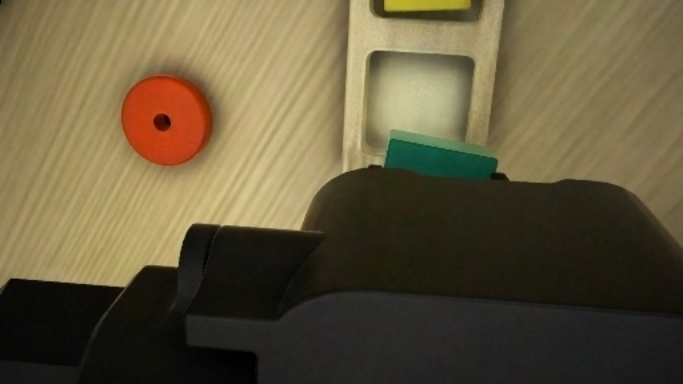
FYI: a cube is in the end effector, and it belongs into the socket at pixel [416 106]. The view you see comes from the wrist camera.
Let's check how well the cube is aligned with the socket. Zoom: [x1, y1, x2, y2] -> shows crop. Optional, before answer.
[270, 24, 630, 384]
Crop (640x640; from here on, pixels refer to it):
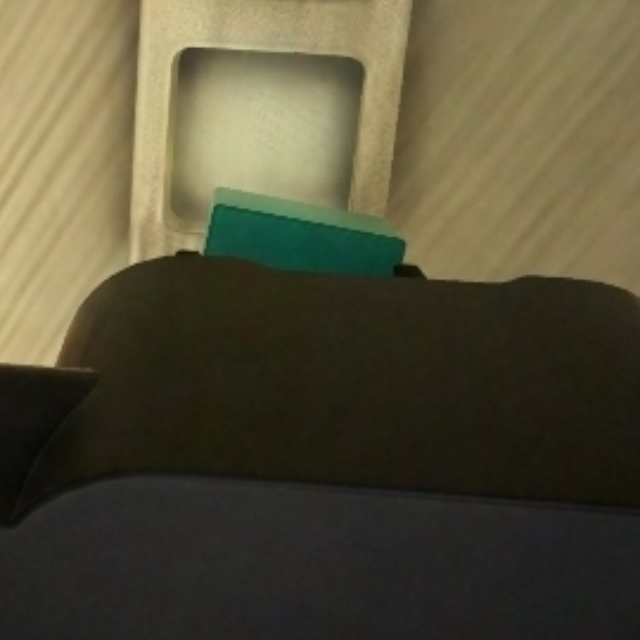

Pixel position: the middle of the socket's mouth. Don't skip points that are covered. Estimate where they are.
(260, 147)

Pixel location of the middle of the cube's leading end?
(283, 280)

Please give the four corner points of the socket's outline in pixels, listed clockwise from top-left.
(172, 44), (369, 57), (347, 247), (160, 230)

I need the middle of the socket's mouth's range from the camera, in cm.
23.1 cm

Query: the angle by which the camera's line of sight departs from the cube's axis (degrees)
13°

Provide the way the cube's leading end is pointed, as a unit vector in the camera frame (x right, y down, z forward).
[0.08, -0.23, 0.97]

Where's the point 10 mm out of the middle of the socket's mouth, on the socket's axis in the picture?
(258, 154)

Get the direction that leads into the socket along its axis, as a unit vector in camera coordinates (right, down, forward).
[0.17, -0.28, 0.95]

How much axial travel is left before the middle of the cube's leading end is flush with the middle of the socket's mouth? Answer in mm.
Hard to tell when looking along the axis: roughly 6 to 30 mm. A side view would settle it.

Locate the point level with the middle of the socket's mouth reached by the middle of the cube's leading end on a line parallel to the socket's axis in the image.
(286, 255)

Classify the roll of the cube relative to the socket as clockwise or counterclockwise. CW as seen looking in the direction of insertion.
Clockwise

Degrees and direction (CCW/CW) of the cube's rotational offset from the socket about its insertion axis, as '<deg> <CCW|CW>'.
7 CW

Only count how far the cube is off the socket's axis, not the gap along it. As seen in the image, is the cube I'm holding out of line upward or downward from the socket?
downward

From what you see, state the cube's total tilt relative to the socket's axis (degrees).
6°
